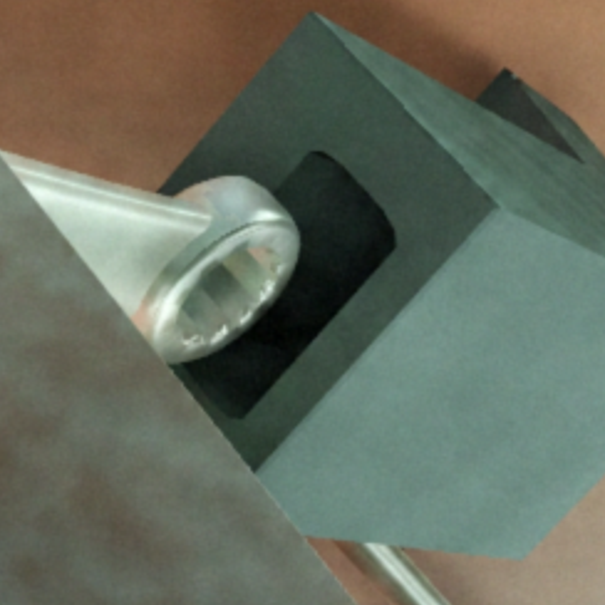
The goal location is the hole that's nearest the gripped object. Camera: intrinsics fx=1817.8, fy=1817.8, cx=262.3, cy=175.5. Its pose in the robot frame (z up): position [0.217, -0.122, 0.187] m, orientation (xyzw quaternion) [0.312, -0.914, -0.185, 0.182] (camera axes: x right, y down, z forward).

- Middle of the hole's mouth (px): [276, 284]
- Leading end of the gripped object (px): [253, 282]
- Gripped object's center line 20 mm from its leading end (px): [111, 247]
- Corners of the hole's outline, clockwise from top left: [319, 139], [406, 235], [232, 430], [155, 329]
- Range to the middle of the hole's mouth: 14.3 cm
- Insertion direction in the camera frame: [0.54, 0.22, 0.81]
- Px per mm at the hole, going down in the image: 12.7
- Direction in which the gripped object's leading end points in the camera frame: [0.49, 0.17, 0.86]
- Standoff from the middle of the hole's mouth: 2 mm
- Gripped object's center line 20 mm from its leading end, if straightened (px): [96, 233]
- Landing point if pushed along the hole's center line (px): [265, 286]

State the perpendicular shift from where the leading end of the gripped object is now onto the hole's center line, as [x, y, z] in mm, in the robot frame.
[-0.3, -0.8, 0.6]

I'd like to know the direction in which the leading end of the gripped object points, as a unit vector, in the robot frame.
[-0.83, 0.01, -0.56]

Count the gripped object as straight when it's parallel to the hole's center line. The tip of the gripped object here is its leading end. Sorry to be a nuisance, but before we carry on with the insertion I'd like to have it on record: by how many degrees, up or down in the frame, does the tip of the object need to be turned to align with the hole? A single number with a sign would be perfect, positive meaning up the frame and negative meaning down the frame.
-2°

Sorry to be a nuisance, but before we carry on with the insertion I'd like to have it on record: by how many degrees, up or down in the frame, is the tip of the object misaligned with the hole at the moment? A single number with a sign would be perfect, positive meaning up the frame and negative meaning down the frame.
+2°

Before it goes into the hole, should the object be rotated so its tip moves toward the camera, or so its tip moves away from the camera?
It should be rotated so its tip moves toward the camera.

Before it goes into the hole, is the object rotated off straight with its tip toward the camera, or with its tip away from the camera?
It's rotated with its tip away from the camera.

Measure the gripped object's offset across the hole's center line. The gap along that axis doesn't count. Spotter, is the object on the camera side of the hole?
No

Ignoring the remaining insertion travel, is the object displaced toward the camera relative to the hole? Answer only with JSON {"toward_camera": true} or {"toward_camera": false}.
{"toward_camera": false}

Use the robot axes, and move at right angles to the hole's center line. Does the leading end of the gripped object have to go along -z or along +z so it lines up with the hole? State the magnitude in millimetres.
+z, 1 mm
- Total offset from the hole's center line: 1 mm
